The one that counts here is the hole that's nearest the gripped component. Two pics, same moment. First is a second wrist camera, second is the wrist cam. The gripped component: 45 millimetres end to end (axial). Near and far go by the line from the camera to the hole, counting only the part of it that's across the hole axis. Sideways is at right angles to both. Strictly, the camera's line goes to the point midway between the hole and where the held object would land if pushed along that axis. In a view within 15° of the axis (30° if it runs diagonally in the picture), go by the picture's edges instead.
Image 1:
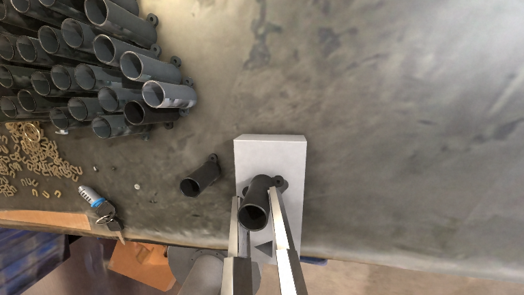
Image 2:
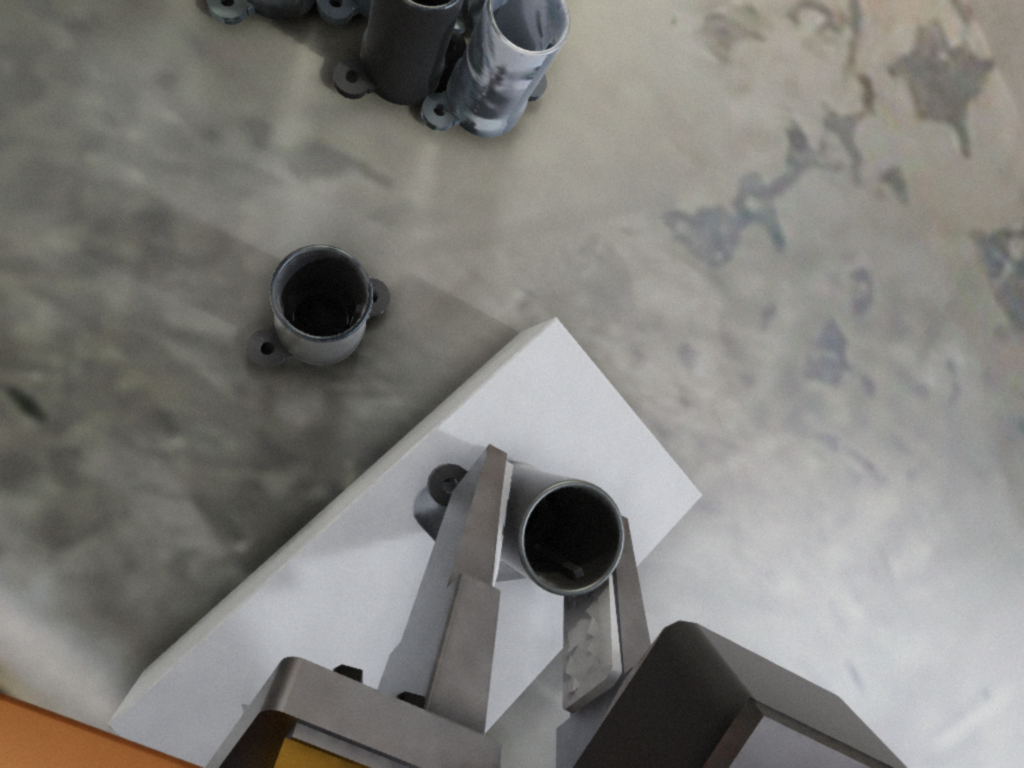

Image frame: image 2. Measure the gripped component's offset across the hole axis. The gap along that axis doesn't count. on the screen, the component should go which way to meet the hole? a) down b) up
a
